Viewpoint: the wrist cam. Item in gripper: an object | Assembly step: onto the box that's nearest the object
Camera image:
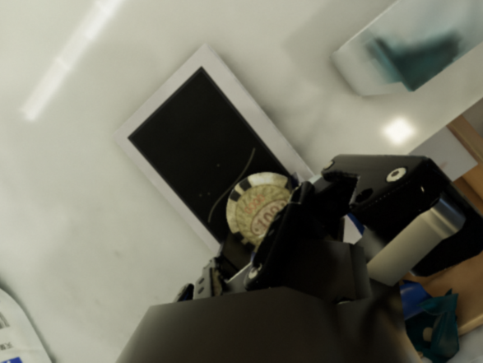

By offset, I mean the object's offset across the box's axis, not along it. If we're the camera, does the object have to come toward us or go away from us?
toward us
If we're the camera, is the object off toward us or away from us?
away from us
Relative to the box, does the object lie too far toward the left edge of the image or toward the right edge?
It lies too far toward the right edge.
